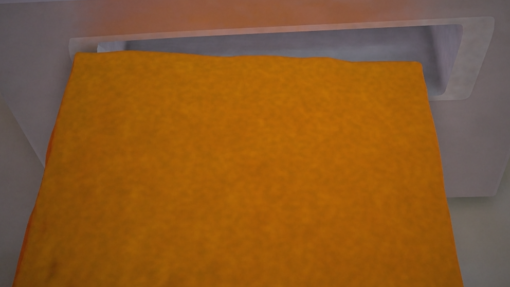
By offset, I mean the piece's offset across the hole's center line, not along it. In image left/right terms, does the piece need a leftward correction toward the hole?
No
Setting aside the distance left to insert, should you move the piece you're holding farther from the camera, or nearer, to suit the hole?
Nearer
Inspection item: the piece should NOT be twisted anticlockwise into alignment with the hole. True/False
False
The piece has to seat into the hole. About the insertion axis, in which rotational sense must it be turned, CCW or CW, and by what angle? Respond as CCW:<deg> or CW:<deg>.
CCW:6.6
